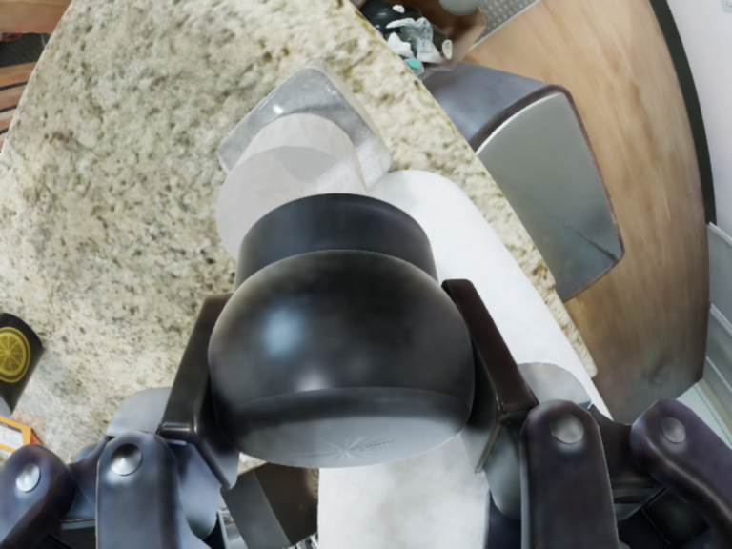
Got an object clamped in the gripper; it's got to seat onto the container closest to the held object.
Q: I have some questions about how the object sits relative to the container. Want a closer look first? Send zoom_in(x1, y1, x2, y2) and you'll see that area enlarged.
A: zoom_in(100, 100, 540, 540)
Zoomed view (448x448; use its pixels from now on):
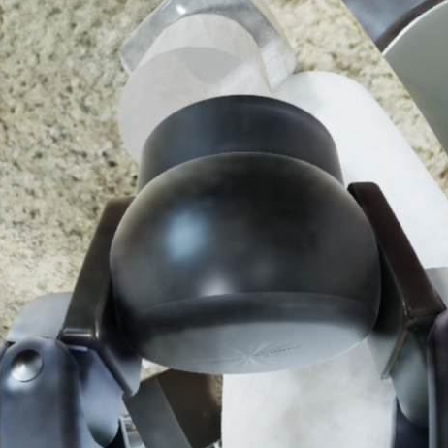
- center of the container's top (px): [195, 124]
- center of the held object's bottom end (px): [239, 173]
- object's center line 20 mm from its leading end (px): [242, 246]
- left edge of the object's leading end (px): [140, 171]
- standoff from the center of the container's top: 12.4 mm
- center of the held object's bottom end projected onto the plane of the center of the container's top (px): [237, 146]
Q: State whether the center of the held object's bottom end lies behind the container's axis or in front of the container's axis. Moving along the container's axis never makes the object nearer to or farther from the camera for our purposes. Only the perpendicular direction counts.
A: behind
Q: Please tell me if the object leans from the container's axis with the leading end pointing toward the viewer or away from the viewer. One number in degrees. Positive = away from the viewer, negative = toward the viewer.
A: -14
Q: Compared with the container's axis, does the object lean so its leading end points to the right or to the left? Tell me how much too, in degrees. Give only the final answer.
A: 1° left
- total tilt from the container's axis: 14°
